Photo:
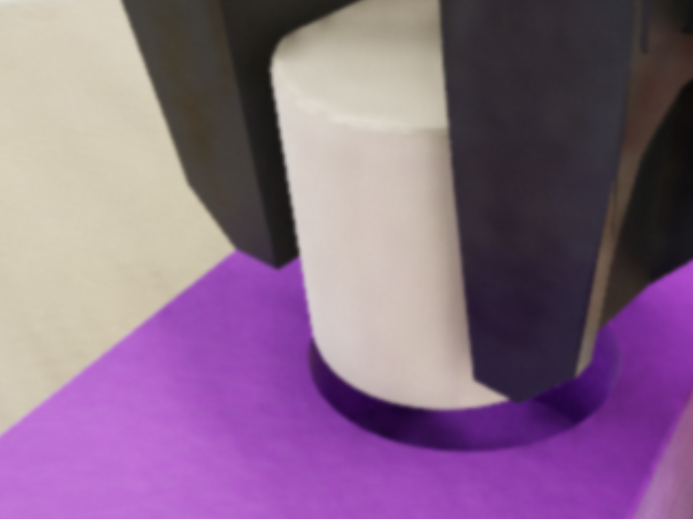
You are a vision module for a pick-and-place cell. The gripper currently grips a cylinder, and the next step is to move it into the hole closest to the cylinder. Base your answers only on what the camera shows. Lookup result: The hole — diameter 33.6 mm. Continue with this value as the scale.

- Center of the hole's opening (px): [466, 348]
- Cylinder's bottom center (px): [453, 317]
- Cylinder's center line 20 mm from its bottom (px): [444, 152]
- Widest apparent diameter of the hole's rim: 313 px
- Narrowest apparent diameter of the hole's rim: 183 px
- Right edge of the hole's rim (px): [620, 350]
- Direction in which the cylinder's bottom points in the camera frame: [-0.01, 0.78, 0.63]
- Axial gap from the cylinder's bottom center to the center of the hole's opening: 5 mm
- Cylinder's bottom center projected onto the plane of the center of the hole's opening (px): [453, 355]
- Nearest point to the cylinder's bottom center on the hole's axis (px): [467, 311]
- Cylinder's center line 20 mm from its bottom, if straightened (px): [455, 144]
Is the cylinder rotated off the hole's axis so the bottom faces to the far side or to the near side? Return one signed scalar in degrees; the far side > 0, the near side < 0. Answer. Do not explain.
5
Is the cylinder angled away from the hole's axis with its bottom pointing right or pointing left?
Right
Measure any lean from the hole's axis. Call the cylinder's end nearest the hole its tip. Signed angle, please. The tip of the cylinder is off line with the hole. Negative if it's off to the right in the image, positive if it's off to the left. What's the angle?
-3°
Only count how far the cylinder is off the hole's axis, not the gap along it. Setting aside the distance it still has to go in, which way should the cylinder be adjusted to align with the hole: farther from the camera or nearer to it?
Farther
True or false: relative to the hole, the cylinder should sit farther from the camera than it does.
True
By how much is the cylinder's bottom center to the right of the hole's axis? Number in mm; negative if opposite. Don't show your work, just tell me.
-1
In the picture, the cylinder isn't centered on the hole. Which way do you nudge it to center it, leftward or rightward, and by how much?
Rightward, 1 mm
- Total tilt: 5 deg
